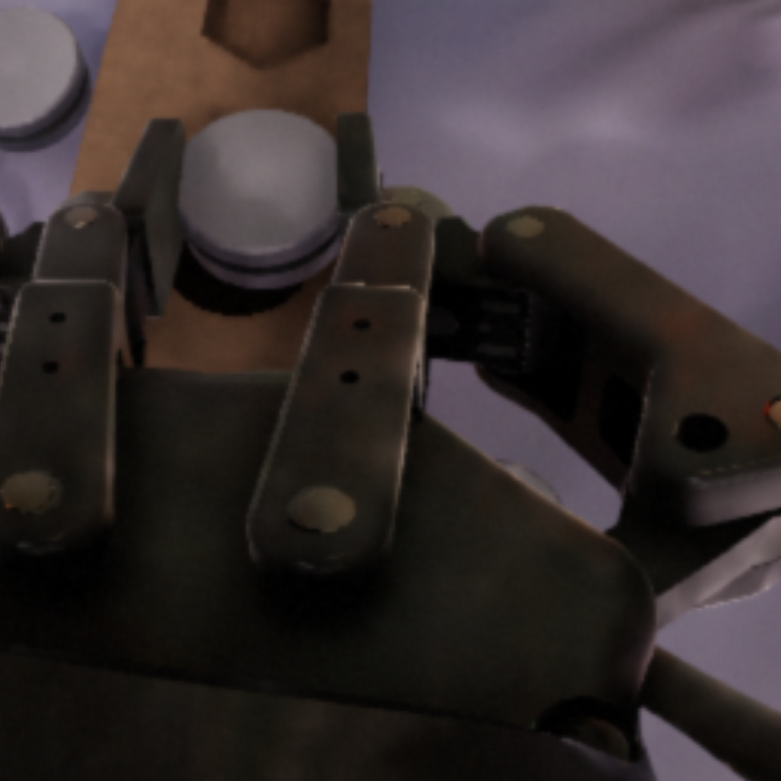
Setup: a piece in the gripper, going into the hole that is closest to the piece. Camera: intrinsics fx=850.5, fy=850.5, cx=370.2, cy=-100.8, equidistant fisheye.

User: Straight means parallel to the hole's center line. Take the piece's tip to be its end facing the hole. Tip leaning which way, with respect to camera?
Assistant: Toward the camera.

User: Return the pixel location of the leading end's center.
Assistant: (266, 219)

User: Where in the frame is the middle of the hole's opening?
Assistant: (237, 235)

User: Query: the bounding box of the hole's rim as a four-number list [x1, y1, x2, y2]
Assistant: [154, 160, 322, 315]

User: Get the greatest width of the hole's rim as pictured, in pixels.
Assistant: 168

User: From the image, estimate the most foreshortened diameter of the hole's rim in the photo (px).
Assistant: 154

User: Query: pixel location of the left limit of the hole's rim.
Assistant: (155, 254)

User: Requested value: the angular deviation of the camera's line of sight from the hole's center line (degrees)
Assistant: 21

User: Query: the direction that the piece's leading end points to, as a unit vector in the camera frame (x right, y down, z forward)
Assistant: [0.00, 0.81, 0.59]

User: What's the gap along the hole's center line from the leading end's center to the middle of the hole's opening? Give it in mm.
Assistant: 3.8 mm

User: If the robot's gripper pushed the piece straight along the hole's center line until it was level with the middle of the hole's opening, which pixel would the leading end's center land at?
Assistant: (267, 225)
